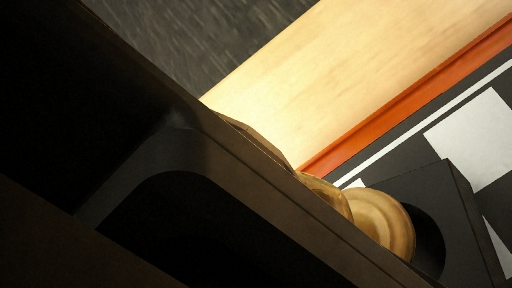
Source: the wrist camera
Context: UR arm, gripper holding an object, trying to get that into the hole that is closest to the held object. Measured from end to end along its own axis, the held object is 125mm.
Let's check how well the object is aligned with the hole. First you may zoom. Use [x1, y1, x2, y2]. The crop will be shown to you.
[240, 48, 480, 288]
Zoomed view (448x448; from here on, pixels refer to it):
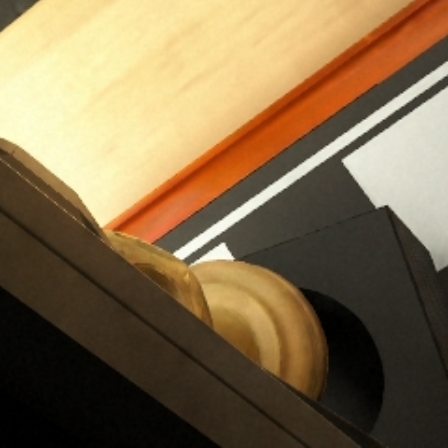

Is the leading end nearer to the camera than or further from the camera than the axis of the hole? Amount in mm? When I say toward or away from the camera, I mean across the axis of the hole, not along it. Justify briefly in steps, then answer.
Leading end at [234, 358], hole at [287, 379]
Gap along the axis ≈ 33.1 mm
Pushed straight in, it lands at [287, 379]
Its miss has a component of 0.5 px nearer to the camera
Scale that way ≈ 4.54 px/mm
Offset = 0.5 / 4.54 = 0.1 mm
Answer: Nearer, 0.1 mm

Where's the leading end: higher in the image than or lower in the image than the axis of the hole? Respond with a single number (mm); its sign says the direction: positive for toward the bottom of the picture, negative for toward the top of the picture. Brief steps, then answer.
Leading end at [234, 358], hole at [287, 379]
Gap along the axis ≈ 33.1 mm
Pushed straight in, it lands at [287, 379]
Its miss has a component of 0.5 px toward the top of the picture
Scale that way ≈ 4.6 px/mm
Offset = 0.5 / 4.6 = 0.1 mm
Answer: -0.1

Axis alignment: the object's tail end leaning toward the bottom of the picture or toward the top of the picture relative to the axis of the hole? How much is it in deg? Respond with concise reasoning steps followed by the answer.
Leading end at [234, 358]
10 mm back along its center line: [214, 354]
If it were straight, that would be at [215, 351]
The difference has a component of 3.8 px toward the bottom of the picture
At about 5.46 px/mm, that's 3.8 / 5.46 = 0.7 mm
Its tail end leans asin(0.7 / 10) = 4° that way, so its leading end points toward the top of the picture
Answer: Down, 4°
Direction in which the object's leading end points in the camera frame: [0.53, 0.21, 0.82]
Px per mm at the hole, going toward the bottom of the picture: 4.6
